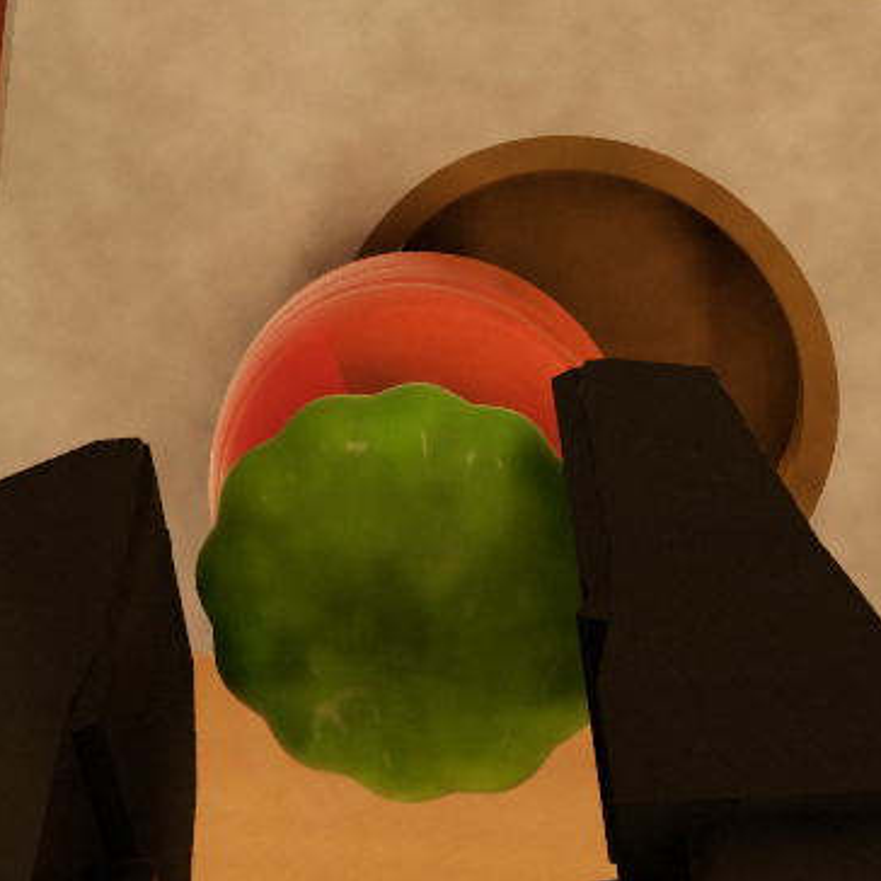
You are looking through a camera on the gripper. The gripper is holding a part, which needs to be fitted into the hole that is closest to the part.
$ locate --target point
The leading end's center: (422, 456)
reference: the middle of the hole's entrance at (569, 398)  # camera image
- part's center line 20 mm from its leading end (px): (415, 514)
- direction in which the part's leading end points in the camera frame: [0.05, -0.11, 0.99]
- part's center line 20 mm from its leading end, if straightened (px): (394, 516)
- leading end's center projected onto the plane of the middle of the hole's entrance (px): (431, 437)

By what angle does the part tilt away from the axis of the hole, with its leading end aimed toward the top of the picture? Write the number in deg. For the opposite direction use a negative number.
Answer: -1

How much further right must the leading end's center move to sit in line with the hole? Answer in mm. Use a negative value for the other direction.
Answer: +12.8

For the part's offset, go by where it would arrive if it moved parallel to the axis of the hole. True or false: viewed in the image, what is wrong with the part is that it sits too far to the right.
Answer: False

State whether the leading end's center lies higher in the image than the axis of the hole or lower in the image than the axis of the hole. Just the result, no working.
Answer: lower

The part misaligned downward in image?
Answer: Yes

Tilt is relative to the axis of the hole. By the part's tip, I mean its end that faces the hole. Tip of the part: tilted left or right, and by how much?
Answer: Left by 5°

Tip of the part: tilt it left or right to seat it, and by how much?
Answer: Right by 5°
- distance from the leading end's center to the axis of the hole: 13.4 mm
